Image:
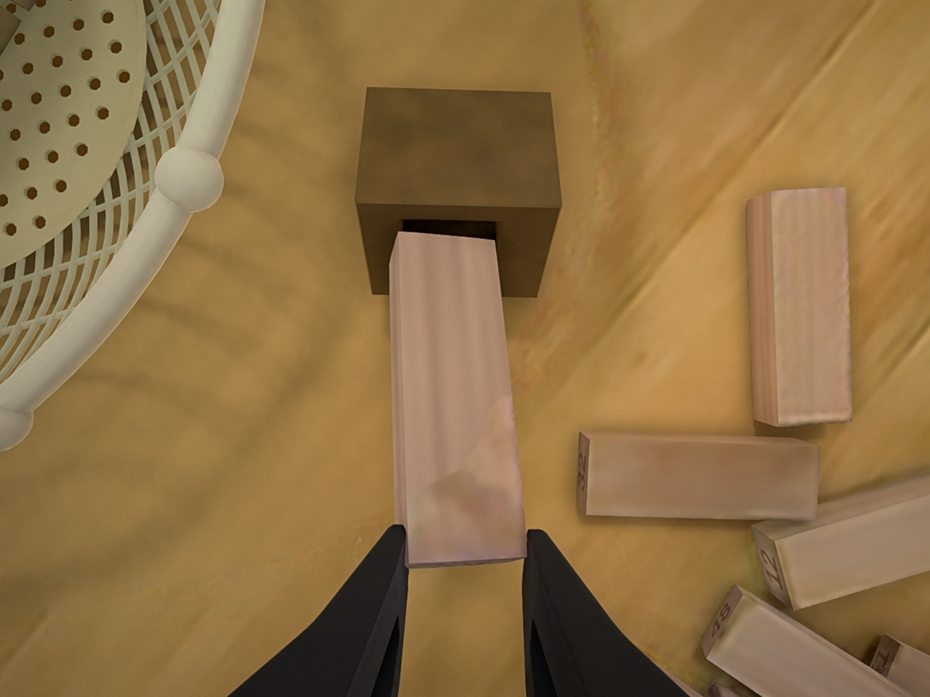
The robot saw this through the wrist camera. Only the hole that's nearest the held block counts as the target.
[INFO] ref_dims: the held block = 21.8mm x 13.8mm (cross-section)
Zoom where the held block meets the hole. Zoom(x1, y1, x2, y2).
zoom(140, 100, 720, 680)
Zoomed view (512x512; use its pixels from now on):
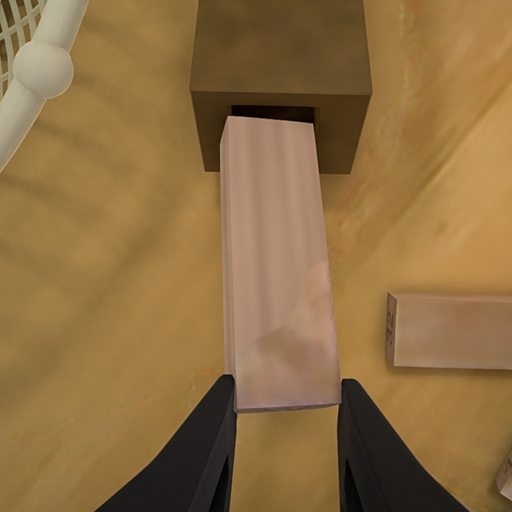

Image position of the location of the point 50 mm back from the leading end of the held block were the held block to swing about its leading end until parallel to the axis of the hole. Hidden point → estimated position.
[261, 326]

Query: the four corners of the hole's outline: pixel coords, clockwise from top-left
[225, 104], [321, 106], [315, 143], [229, 142]

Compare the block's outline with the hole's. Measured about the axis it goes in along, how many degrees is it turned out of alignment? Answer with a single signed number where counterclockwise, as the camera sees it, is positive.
-13 degrees

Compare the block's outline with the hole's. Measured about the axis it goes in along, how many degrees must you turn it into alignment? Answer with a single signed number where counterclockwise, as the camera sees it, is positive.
+13 degrees

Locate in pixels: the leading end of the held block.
[265, 133]

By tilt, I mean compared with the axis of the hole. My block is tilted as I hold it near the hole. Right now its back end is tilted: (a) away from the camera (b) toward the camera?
a

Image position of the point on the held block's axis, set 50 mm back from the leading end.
[278, 330]

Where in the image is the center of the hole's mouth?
[273, 125]

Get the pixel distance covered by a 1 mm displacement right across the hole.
3.9

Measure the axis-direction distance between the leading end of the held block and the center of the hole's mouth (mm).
2.7 mm

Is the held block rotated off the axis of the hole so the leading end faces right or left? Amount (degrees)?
Left, 4°

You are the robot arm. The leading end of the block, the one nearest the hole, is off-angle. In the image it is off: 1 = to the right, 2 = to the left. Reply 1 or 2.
2

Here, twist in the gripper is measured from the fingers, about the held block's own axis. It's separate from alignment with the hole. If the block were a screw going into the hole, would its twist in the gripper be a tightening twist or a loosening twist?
It would be a tightening twist of 14 degrees.

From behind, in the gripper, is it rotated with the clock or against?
with

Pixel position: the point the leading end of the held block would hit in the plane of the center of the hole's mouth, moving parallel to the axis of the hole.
[265, 125]

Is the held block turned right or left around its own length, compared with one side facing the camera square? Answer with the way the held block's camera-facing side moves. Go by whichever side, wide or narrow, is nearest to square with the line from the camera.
Right
